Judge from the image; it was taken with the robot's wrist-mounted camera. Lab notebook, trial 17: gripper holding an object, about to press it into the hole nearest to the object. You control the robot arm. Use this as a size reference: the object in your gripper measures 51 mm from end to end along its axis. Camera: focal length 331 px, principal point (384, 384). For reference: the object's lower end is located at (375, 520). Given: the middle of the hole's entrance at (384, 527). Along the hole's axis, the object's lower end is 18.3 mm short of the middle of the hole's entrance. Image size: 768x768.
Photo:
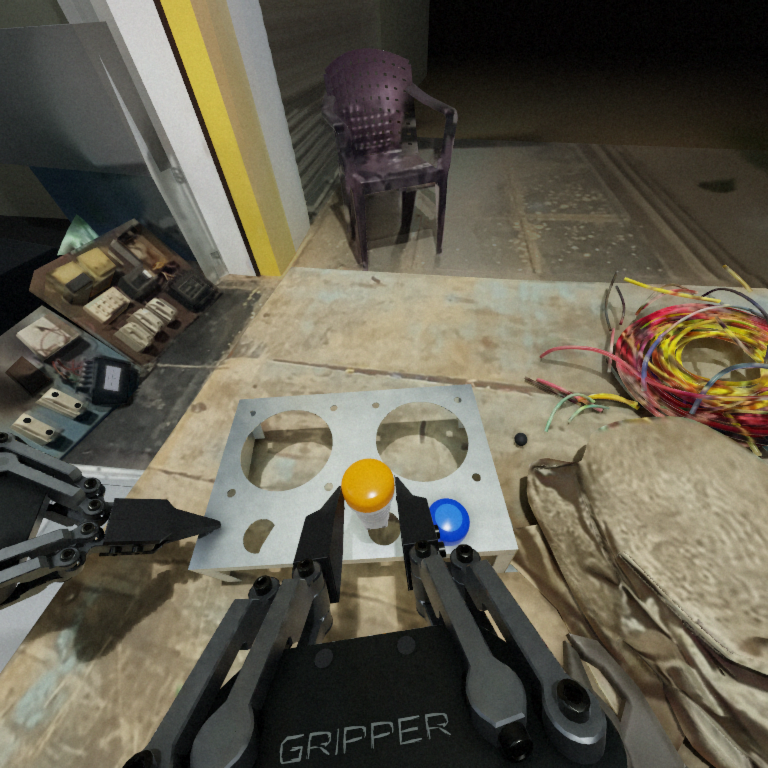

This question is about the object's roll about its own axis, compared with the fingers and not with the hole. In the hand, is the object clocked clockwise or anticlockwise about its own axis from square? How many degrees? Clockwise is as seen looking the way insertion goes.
clockwise, 2°
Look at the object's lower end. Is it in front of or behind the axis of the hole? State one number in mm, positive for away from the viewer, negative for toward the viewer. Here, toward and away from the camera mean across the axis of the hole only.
-0.4
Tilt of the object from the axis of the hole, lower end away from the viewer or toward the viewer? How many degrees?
toward, 5°
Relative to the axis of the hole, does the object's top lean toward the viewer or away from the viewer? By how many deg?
away, 5°
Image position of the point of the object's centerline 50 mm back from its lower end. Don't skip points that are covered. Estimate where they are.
(366, 478)
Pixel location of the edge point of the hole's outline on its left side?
(367, 531)
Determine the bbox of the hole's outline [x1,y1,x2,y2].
[367, 511, 400, 545]
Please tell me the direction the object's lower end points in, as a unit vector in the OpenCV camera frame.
[0.08, 0.71, 0.70]
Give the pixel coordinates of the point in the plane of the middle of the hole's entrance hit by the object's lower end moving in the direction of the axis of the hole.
(377, 529)
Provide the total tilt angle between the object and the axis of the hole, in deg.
5°
